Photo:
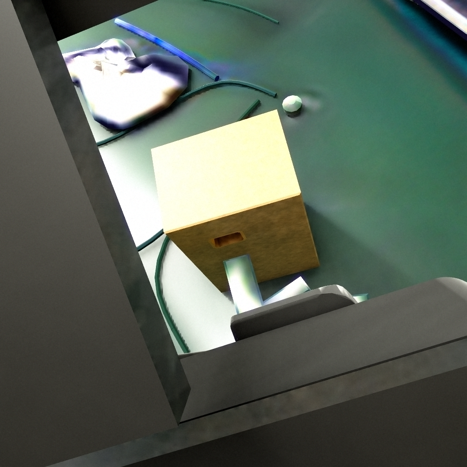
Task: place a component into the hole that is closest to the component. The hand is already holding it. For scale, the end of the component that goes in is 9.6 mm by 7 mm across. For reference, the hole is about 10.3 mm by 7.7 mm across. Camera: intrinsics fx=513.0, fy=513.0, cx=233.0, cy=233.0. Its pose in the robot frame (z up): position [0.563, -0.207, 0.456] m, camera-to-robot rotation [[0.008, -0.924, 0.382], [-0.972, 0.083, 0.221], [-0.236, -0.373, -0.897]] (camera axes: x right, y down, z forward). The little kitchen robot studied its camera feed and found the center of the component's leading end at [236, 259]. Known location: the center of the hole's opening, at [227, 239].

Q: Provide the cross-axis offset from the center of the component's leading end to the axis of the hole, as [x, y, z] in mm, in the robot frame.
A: [-0.3, 1.6, 0.8]
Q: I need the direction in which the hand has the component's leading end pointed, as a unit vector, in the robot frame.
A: [0.98, 0.21, -0.02]
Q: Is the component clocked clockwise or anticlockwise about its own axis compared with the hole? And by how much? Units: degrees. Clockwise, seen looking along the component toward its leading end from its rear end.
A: clockwise, 7°
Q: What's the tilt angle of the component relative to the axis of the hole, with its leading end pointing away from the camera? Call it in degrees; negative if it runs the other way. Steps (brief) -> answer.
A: If it were straight, the component would be seen about 68° from end-on
It's seen about 67° from end-on
Its rear end leans 68 - 67 = 1° nearer to the camera, so its leading end points further from the camera
Answer: 1
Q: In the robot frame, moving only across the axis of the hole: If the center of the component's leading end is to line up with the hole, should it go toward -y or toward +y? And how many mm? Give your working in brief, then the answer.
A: Move to the right ≈ -1.7 mm, along [0.20, -0.97, -0.16]
Move further from the camera ≈ -0.5 mm, along [-0.03, 0.16, -0.99]
y: -1.7 × -0.97 + -0.5 × 0.16 = 1.6 mm
Answer: +y, 1.6 mm
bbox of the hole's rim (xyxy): [210, 231, 244, 247]
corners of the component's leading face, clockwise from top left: [222, 258], [249, 252], [250, 260], [225, 266]
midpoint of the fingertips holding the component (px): [265, 359]
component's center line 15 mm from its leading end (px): [245, 301]
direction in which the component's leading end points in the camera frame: [-0.19, -0.88, 0.44]
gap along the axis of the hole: 7.7 mm
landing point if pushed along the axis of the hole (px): [232, 239]
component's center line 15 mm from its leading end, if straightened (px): [245, 301]
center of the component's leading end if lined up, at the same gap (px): [231, 260]
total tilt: 1°
